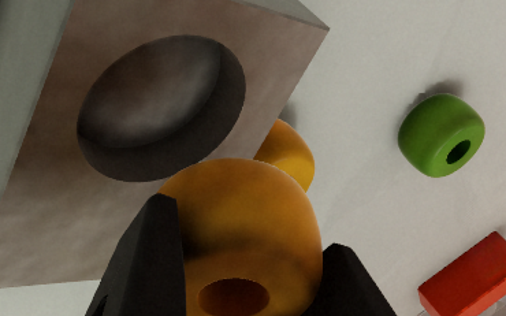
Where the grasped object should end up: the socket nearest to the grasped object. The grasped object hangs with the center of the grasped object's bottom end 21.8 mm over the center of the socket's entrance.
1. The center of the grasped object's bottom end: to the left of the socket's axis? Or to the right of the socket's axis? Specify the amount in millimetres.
right, 0.1 mm

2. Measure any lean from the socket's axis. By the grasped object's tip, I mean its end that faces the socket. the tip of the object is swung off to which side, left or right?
right

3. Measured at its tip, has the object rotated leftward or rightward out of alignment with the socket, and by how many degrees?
Rightward, 24°

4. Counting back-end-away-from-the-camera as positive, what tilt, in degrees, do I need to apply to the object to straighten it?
12 degrees

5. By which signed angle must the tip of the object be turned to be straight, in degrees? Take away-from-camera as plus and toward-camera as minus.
-12°

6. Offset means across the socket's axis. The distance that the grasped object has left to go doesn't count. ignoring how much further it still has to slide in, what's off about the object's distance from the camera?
it's too far

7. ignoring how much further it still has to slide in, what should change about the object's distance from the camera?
make it closer

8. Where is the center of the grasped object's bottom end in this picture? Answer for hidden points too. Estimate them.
(230, 206)

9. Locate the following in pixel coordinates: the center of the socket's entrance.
(166, 114)

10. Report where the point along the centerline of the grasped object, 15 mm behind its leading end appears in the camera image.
(232, 280)

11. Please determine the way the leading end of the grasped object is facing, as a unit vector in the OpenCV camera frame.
[-0.06, -0.68, 0.73]

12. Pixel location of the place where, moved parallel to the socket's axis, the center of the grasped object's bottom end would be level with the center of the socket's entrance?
(177, 129)
